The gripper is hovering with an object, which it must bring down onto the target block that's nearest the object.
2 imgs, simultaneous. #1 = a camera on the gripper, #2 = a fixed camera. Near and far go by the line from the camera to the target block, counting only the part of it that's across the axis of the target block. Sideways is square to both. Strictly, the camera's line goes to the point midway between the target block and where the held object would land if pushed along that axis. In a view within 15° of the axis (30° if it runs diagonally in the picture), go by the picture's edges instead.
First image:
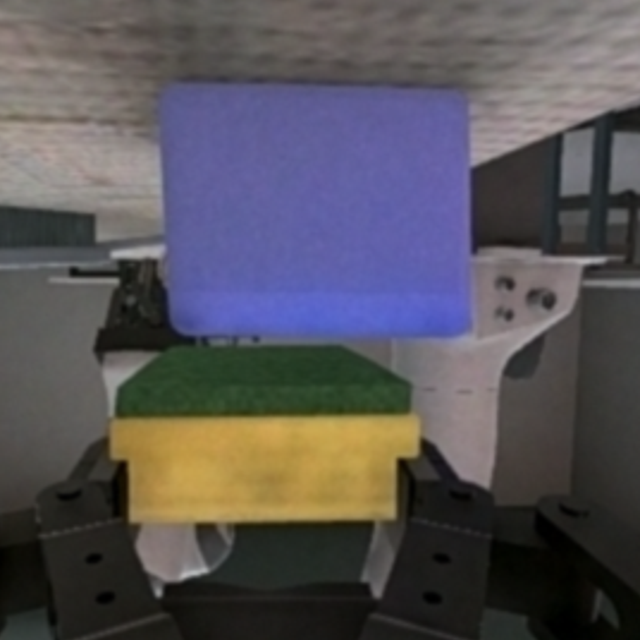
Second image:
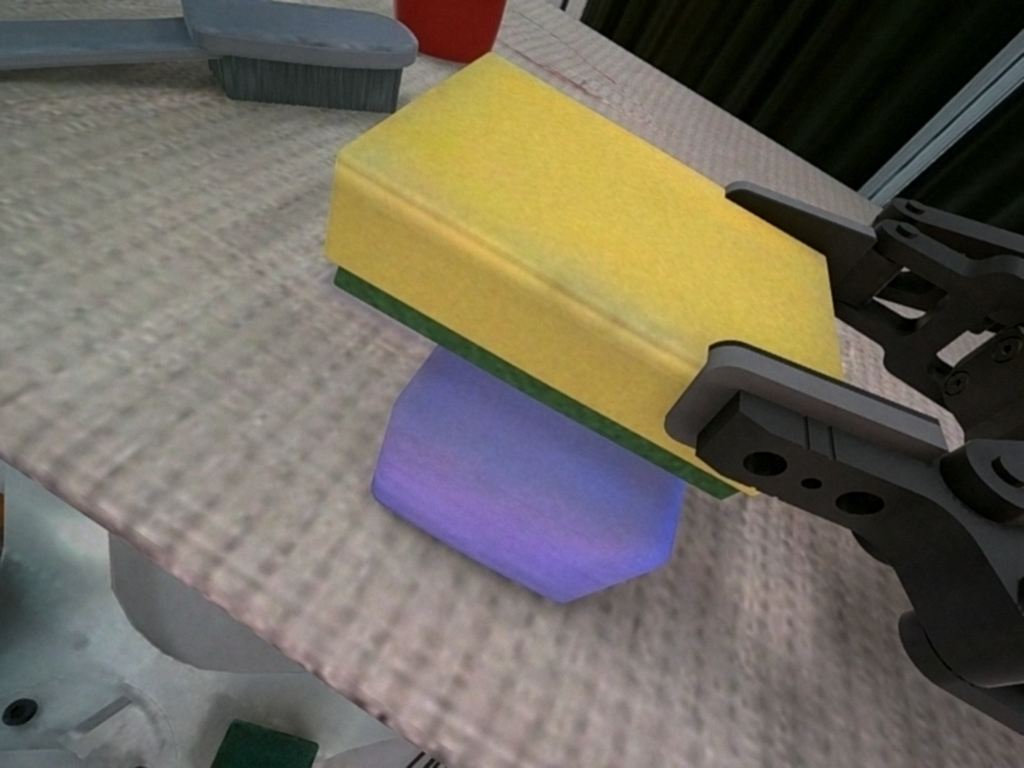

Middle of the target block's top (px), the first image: [306, 329]
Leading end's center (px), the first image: [259, 359]
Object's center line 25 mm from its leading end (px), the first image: [259, 440]
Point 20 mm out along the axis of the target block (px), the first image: [305, 398]
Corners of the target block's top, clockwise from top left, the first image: [190, 320], [390, 322], [478, 341], [175, 339]
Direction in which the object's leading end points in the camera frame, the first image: [-0.01, -1.00, -0.08]
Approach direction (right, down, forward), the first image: [0.01, -1.00, -0.09]
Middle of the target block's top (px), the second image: [578, 382]
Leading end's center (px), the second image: [571, 305]
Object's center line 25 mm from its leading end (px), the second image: [621, 228]
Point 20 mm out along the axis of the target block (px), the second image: [618, 332]
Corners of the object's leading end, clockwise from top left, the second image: [324, 282], [460, 160], [736, 320], [723, 505]
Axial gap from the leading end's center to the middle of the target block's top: 10.3 mm
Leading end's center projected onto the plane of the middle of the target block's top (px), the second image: [554, 331]
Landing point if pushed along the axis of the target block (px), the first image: [259, 325]
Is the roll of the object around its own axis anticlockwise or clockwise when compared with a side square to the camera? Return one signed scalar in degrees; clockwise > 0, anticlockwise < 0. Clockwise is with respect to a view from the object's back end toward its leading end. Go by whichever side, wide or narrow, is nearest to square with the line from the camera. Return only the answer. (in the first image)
1
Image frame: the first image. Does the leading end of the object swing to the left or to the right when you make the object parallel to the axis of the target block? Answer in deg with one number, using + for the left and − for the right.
-1
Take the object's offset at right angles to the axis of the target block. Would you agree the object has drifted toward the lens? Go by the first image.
No
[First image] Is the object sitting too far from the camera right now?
Yes
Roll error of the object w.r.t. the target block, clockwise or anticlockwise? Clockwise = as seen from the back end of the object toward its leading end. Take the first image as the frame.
Anticlockwise
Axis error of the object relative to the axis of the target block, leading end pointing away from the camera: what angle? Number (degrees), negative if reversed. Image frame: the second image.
1
